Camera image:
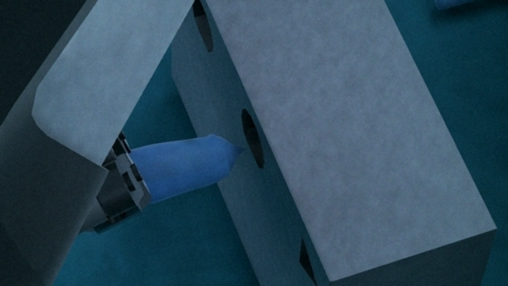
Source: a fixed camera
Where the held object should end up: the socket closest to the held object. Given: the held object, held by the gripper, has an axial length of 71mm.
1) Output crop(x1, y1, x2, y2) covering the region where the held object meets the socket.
crop(100, 80, 290, 270)
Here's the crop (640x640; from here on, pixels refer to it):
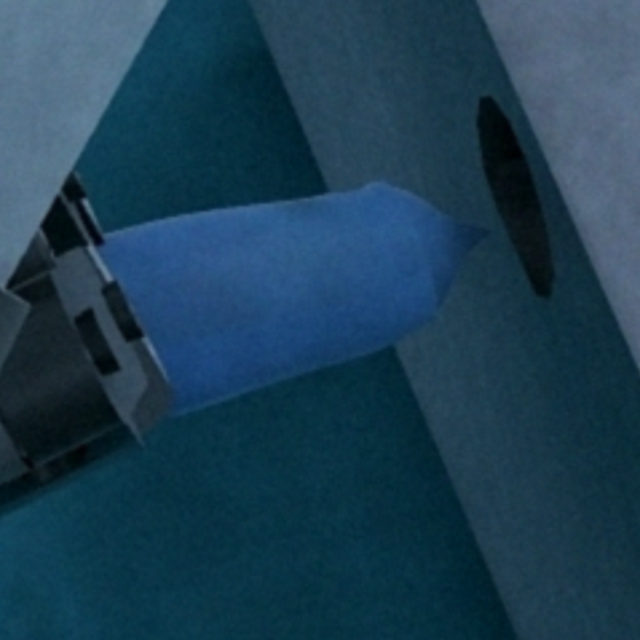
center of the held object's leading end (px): (493, 230)
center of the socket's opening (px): (515, 198)
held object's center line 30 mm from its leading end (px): (170, 317)
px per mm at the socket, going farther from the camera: 2.4
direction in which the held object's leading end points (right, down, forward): [0.93, -0.25, 0.25]
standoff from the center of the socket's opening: 2.2 mm
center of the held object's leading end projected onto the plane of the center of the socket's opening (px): (517, 222)
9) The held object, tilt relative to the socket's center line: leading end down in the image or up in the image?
down
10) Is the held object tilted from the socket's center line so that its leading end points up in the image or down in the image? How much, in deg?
down, 2°
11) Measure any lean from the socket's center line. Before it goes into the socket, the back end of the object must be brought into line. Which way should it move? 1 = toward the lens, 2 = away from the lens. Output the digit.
2
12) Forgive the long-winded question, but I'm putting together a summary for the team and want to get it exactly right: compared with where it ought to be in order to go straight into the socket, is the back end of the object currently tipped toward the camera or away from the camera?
Toward
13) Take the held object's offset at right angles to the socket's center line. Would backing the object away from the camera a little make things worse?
Yes
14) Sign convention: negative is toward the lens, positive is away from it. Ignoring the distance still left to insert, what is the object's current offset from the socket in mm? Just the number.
2.0
